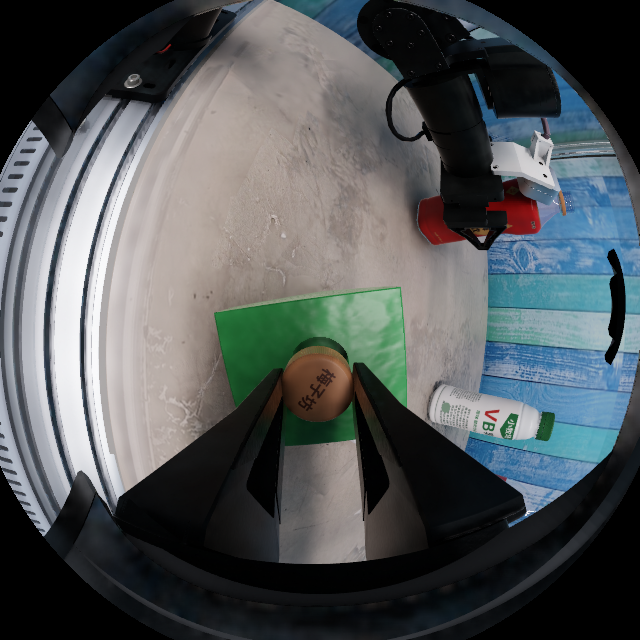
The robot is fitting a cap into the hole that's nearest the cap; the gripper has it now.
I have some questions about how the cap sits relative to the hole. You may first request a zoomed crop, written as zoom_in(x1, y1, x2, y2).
zoom_in(250, 300, 400, 450)
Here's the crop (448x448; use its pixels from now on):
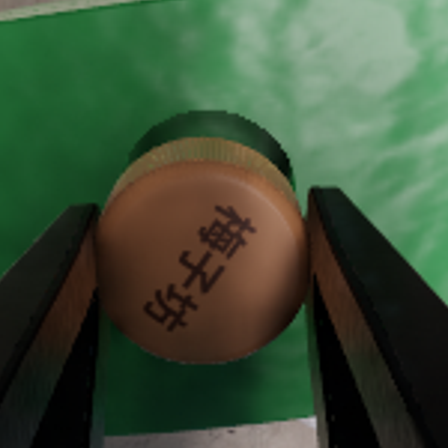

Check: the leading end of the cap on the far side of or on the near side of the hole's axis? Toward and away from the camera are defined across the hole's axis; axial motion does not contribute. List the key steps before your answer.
Leading end at [202, 234], hole at [207, 196]
Gap along the axis ≈ 23.8 mm
Pushed straight in, it lands at [205, 184]
Its miss has a component of 11.7 px to the near side
Scale that way ≈ 5.19 px/mm
Offset = 11.7 / 5.19 = 2.3 mm
So: Near side

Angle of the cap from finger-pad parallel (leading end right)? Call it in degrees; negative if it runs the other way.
0

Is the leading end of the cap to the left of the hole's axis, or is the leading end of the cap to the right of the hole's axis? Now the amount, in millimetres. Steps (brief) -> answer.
Leading end at [202, 234], hole at [207, 196]
Gap along the axis ≈ 23.8 mm
Pushed straight in, it lands at [205, 184]
Its miss has a component of 2.4 px left
Scale that way ≈ 5.52 px/mm
Offset = 2.4 / 5.52 = 0.4 mm
So: Left, 0.4 mm

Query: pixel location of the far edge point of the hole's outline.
[203, 275]

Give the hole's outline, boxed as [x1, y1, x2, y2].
[119, 110, 295, 275]

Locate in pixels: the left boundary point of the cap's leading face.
[103, 228]

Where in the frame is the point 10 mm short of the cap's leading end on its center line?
[201, 257]

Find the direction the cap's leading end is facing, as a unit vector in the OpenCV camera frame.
[0.01, -0.09, 1.00]

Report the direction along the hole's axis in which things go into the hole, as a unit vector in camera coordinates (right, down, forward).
[0.01, -0.15, 0.99]

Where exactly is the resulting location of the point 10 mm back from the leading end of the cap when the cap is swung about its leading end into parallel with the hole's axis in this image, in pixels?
[201, 262]

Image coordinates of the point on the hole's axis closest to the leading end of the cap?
[205, 248]
